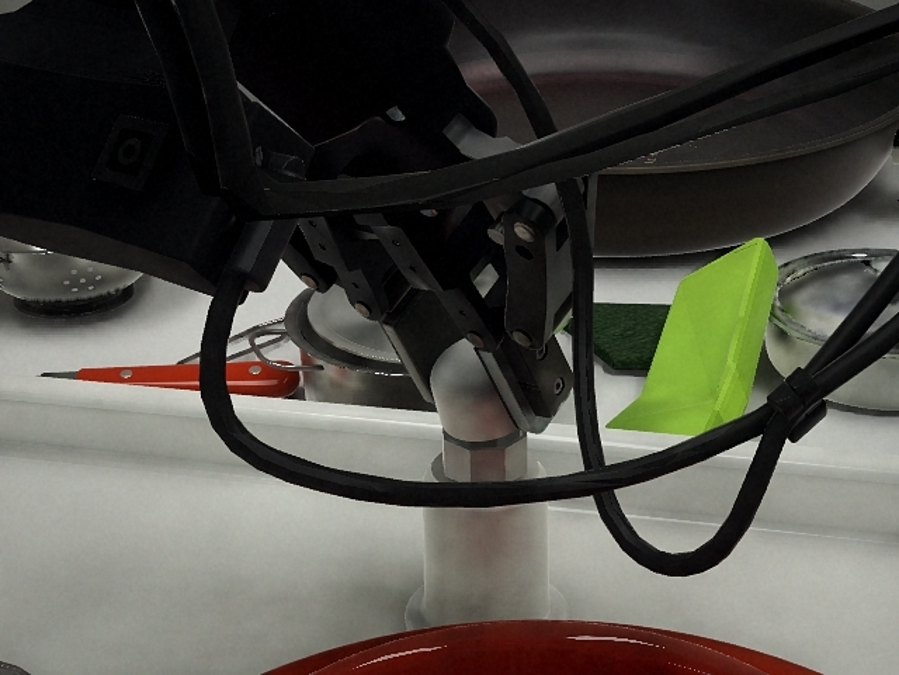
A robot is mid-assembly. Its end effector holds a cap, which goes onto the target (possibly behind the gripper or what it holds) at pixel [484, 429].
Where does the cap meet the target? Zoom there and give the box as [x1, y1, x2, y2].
[380, 290, 580, 490]
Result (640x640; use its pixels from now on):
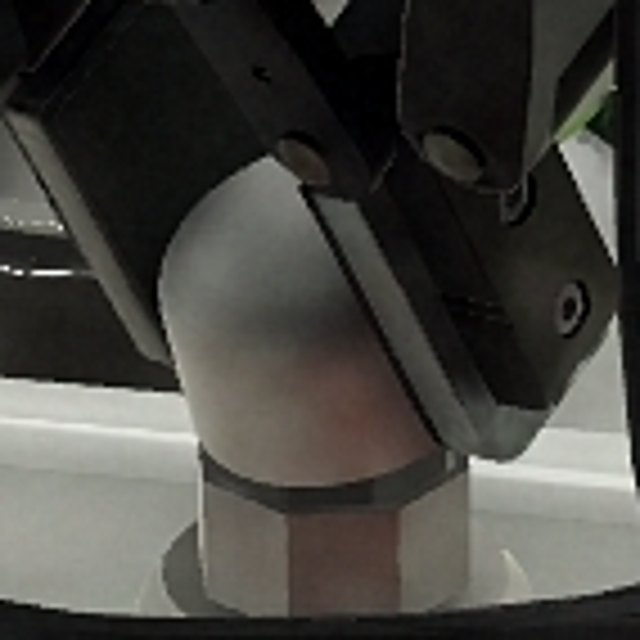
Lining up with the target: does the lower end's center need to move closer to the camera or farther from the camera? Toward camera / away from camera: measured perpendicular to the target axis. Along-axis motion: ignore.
farther
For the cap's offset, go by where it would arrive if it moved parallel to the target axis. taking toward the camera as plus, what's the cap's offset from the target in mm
+2.0 mm
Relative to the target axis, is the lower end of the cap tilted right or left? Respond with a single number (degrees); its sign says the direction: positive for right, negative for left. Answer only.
16
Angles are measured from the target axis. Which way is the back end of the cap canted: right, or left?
It's canted left.
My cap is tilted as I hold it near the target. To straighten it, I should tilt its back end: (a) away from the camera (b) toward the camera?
a
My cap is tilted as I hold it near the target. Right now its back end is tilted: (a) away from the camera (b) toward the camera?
b
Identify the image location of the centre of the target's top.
(332, 448)
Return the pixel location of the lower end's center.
(357, 365)
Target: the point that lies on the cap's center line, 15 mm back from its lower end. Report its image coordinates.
(310, 242)
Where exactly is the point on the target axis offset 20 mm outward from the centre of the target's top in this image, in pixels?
(329, 254)
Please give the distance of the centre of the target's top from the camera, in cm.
57.7 cm
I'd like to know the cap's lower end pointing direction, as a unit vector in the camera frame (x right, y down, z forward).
[0.30, 0.76, 0.58]
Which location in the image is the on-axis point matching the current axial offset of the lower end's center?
(331, 355)
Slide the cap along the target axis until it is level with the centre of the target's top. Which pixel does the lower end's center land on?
(358, 458)
